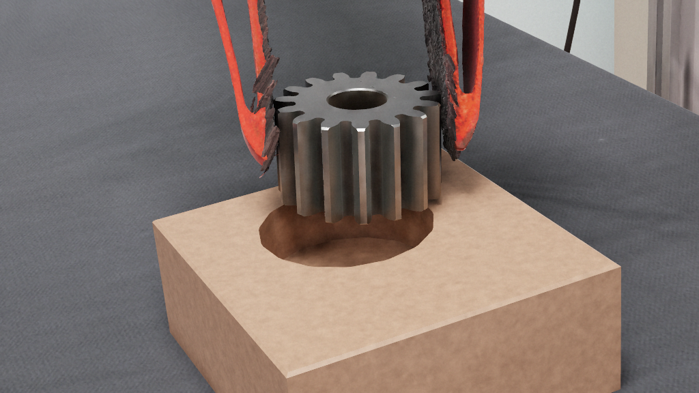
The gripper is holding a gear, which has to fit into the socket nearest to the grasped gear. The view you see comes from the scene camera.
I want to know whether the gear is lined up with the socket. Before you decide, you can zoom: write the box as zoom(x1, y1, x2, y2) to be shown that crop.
zoom(160, 20, 480, 340)
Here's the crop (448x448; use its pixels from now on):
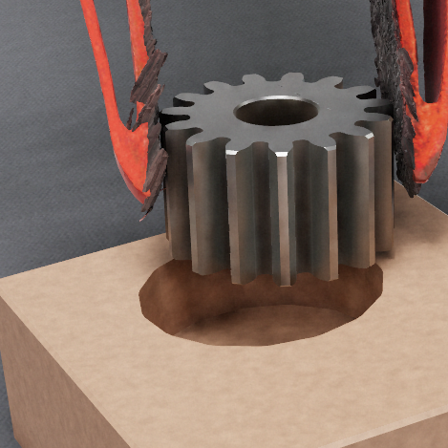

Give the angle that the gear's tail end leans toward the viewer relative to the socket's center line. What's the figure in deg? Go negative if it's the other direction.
-1.2

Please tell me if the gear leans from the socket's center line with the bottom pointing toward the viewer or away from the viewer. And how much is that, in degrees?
Toward, 1.2°

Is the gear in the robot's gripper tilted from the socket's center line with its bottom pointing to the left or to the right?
Left

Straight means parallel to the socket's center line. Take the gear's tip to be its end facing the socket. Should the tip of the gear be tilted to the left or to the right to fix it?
The tip should be tilted to the right.

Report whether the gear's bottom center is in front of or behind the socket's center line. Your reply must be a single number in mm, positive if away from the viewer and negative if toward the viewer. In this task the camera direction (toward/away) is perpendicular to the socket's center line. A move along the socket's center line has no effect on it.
13.4

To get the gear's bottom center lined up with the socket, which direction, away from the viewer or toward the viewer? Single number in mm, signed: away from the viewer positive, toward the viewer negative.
-13.4

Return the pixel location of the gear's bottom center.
[280, 238]

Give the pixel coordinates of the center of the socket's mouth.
[261, 287]

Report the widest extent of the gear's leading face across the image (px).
227 px

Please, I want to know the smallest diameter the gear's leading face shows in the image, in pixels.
93 px

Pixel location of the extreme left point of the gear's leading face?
[165, 243]

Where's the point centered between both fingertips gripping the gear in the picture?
[282, 197]

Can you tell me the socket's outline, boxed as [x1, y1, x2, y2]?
[139, 233, 382, 346]

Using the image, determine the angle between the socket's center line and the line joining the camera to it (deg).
63.4°

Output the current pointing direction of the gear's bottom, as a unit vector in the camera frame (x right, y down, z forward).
[0.03, 0.91, 0.41]

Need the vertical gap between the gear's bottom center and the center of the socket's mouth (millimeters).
2.9 mm

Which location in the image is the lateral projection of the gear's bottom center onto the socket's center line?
[259, 272]
